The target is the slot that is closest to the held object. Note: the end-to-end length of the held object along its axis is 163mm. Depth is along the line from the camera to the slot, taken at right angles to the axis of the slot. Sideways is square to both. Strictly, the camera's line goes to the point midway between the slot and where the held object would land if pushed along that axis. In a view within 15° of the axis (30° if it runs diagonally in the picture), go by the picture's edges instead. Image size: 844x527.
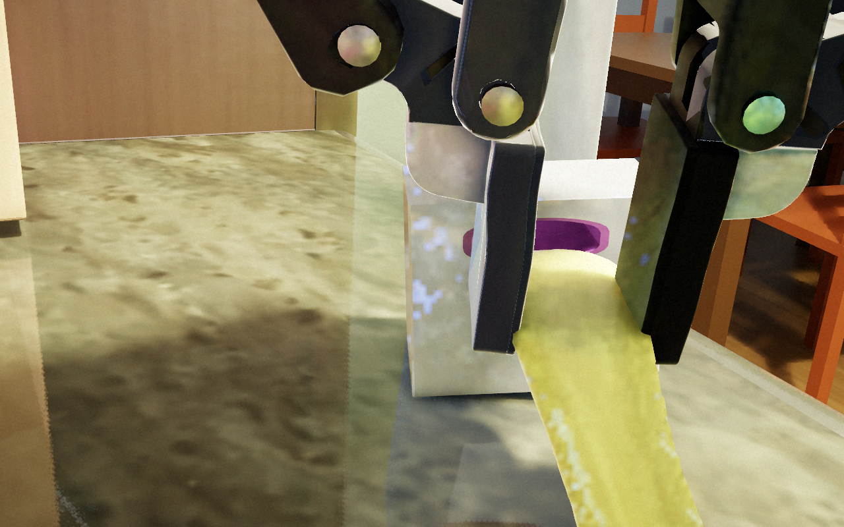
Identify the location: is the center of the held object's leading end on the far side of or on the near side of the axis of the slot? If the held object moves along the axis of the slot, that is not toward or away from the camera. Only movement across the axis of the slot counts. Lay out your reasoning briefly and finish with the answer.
Leading end at (551, 254), slot at (536, 240)
Gap along the axis ≈ 17.2 mm
Pushed straight in, it lands at (535, 225)
Its miss has a component of 13.4 px to the near side
Scale that way ≈ 4.36 px/mm
Offset = 13.4 / 4.36 = 3.1 mm
Answer: near side

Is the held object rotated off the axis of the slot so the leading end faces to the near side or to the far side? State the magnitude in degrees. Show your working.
If it were straight, the held object would be seen about 24° from end-on
It's seen about 21° from end-on
Its tail end leans 24 - 21 = 3° to the near side, so its leading end points to the far side
Answer: far side, 3°

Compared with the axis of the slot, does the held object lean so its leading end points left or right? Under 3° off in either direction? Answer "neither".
neither

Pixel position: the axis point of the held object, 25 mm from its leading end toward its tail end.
(573, 303)

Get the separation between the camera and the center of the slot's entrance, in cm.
18.9 cm

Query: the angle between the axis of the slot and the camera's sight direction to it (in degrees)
22°
